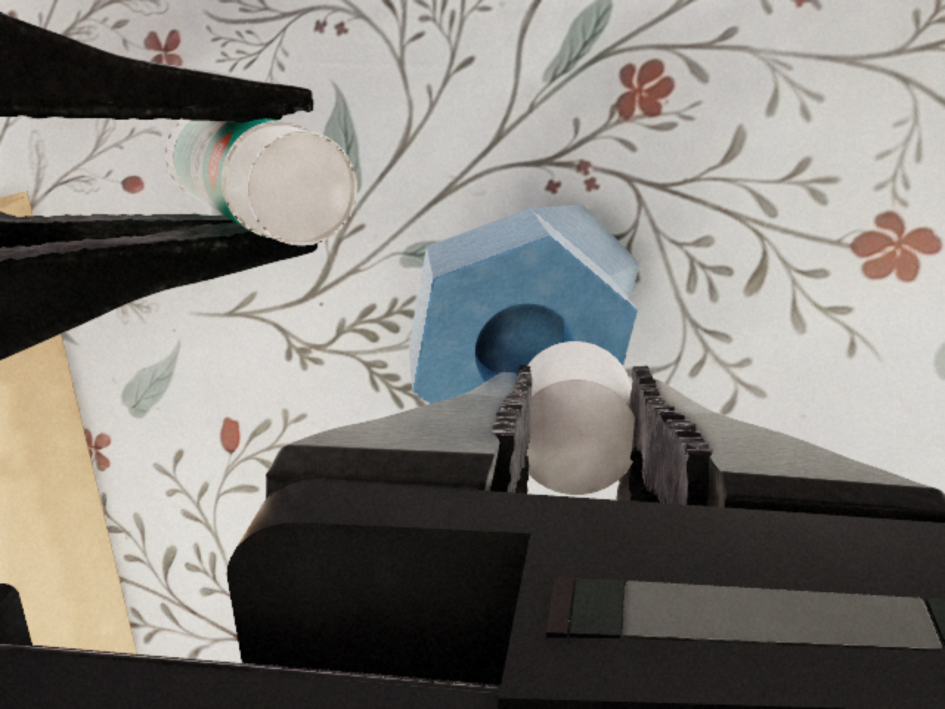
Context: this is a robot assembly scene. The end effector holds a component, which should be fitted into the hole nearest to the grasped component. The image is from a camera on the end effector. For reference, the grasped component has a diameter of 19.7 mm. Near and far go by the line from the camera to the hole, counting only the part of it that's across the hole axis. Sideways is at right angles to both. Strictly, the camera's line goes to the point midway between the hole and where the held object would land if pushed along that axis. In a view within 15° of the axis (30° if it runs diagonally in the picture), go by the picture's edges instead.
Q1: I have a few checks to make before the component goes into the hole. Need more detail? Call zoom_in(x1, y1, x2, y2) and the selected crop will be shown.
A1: zoom_in(410, 220, 710, 520)
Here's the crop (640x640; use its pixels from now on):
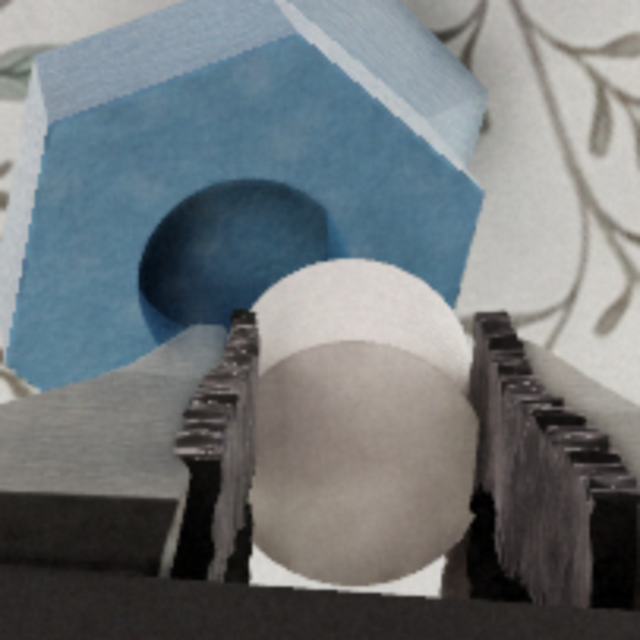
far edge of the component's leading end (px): (394, 476)
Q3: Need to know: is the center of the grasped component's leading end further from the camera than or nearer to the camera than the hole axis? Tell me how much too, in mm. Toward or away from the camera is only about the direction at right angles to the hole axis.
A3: 0.0 mm
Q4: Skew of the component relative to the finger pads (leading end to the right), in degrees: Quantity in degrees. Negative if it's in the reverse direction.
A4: 0
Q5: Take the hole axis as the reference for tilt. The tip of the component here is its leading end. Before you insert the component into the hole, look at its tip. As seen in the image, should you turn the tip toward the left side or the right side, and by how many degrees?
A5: The left side, 8 degrees
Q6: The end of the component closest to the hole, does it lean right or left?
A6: It leans right.
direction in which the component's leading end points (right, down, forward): [0.09, -0.30, 0.95]
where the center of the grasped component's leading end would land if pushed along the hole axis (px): (293, 258)
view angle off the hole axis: 22°
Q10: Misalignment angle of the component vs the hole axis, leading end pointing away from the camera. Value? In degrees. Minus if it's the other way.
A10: +7
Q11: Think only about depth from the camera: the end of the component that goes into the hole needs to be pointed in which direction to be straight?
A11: Toward the camera
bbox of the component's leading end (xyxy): [231, 258, 471, 483]
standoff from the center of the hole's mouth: 28.3 mm
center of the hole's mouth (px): (244, 281)
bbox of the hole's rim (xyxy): [138, 178, 351, 380]
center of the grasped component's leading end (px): (350, 373)
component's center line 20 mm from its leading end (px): (353, 464)
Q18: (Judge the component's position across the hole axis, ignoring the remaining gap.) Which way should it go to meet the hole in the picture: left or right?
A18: Left
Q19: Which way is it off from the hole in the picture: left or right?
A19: Right
